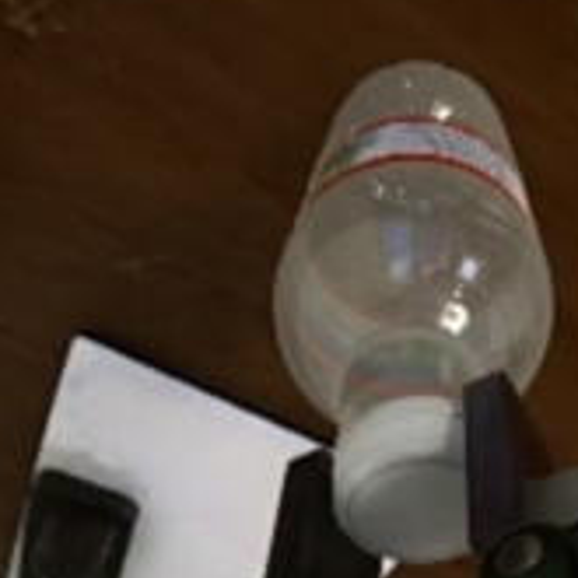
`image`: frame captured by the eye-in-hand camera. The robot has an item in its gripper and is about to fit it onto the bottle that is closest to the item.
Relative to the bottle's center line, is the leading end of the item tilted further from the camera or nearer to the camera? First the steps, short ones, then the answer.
Leading end at [419, 459]
10 mm back along its center line: [422, 505]
If it were straight, that would be at [418, 499]
The difference has a component of 5.4 px further from the camera
At about 4.72 px/mm, that's 5.4 / 4.72 = 1.1 mm
Its rear end leans asin(1.1 / 10) = 6° that way, so its leading end points nearer to the camera
Answer: nearer
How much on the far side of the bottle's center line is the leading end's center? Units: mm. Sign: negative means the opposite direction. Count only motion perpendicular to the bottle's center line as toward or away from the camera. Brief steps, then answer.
Leading end at [419, 459], bottle at [408, 432]
Gap along the axis ≈ 8.0 mm
Pushed straight on, it lands at [419, 431]
Its miss has a component of 1.4 px nearer to the camera
Scale that way ≈ 4.58 px/mm
Offset = 1.4 / 4.58 = 0.3 mm
Answer: -0.3
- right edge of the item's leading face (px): [504, 458]
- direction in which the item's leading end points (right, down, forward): [-0.01, -0.71, 0.71]
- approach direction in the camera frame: [0.05, -0.62, 0.78]
